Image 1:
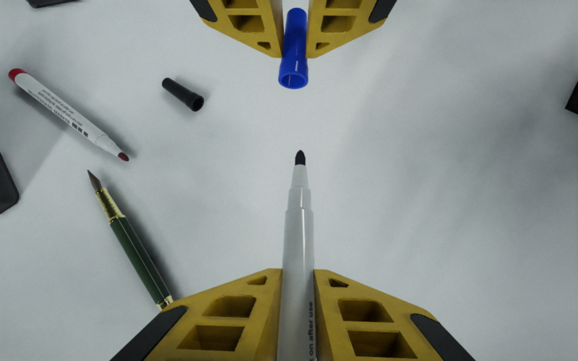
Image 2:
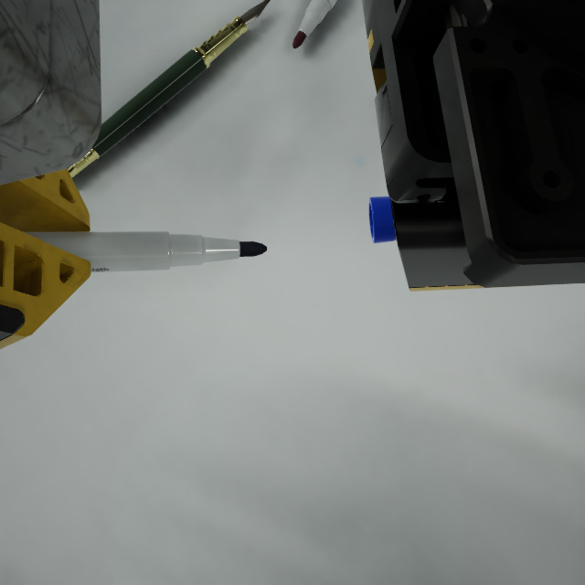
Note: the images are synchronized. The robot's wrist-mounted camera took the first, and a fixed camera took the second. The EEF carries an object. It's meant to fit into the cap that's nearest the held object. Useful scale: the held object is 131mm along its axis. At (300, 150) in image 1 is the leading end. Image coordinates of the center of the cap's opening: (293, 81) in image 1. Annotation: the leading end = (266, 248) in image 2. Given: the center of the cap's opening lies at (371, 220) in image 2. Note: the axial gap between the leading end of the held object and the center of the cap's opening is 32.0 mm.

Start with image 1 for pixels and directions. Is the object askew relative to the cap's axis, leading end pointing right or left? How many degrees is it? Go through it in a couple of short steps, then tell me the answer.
Leading end at (300, 150)
50 mm back along its center line: (298, 268)
If it were straight, that would be at (294, 268)
The difference has a component of 2.6 px right
At about 2.63 px/mm, that's 2.6 / 2.63 = 1.0 mm
Its back end leans asin(1.0 / 50) = 1° that way, so its leading end points left
Answer: Left, 1 degree
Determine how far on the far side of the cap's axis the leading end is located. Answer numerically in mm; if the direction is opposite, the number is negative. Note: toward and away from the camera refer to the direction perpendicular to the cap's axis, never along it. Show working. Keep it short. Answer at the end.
Image 1: leading end at (300, 150), cap at (293, 81)
Image 2: leading end at (266, 248), cap at (371, 220)
Let g be the gap along the axis, d the offset away from image 1's camera, and s the offset to the right in image 1
s ≈ 4.9 mm
In image 1 it looks 28.4 mm out along the axis: 0.85 g + 0.53 d - 0.01 s = 28.4
In image 2 it looks 32.0 mm out along the axis: 1.0 g + 0.08 d - 0.03 s = 32.0
Solving: g = 32.0 mm, d = 2.4 mm
Answer: 2.4
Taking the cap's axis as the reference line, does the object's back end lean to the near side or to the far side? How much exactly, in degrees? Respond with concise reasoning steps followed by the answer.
If it were straight, the object would be seen about 72° from end-on
It's seen about 57° from end-on
Its back end leans 72 - 57 = 15° to the near side, so its leading end points to the far side
Answer: Near side, 15 degrees
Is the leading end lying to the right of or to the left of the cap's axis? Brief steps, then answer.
Leading end at (300, 150), cap at (293, 81)
Gap along the axis ≈ 32.0 mm
Pushed straight in, it lands at (303, 84)
Its miss has a component of 10.7 px right
Scale that way ≈ 2.17 px/mm
Offset = 10.7 / 2.17 = 4.9 mm
Answer: Right
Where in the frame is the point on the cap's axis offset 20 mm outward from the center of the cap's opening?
(290, 122)
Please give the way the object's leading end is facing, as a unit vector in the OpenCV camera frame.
[0.04, -0.89, 0.45]
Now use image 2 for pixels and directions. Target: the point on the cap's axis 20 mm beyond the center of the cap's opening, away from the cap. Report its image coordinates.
(304, 226)
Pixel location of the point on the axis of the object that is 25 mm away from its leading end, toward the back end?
(183, 250)
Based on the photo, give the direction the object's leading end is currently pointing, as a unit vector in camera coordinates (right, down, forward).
[0.97, -0.04, 0.22]
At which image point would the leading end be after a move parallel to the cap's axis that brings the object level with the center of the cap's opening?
(372, 238)
